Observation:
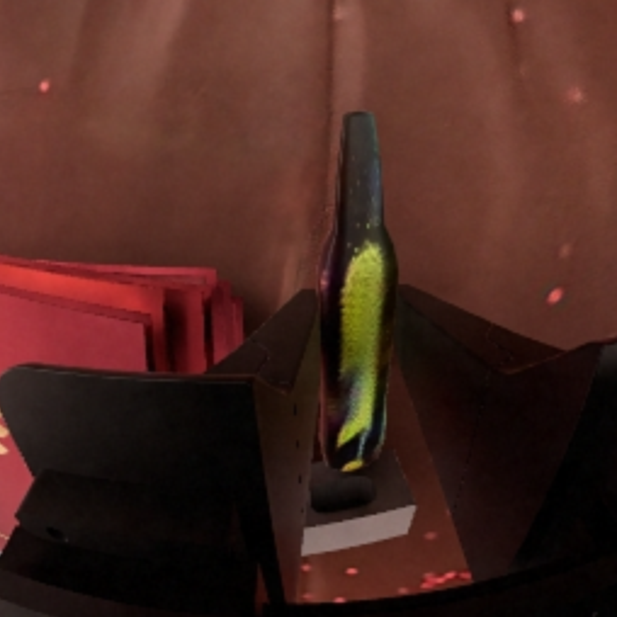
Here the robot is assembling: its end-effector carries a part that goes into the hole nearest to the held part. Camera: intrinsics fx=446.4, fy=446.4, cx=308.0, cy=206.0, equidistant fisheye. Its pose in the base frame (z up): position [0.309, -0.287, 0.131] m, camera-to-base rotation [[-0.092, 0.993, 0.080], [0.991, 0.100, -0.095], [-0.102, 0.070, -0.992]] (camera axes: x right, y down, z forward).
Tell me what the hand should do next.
Shift the part 1.9 mm to the left and 11.3 mm nearer to the camera. Then push it straight in.
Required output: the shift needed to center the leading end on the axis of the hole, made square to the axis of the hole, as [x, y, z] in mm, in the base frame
[3.9, -1.7, 10.6]
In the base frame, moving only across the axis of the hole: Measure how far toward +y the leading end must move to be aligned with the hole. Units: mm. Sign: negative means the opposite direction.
-1.7
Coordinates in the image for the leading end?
[350, 465]
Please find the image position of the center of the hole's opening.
[342, 494]
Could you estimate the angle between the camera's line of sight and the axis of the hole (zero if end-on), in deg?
29
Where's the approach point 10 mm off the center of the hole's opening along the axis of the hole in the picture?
[343, 478]
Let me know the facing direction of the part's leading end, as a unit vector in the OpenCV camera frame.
[0.03, 0.92, 0.38]
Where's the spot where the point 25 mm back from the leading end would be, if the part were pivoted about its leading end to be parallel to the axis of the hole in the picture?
[353, 419]
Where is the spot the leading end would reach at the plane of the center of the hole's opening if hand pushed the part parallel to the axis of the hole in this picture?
[350, 466]
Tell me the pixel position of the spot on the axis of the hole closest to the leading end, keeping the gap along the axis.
[342, 493]
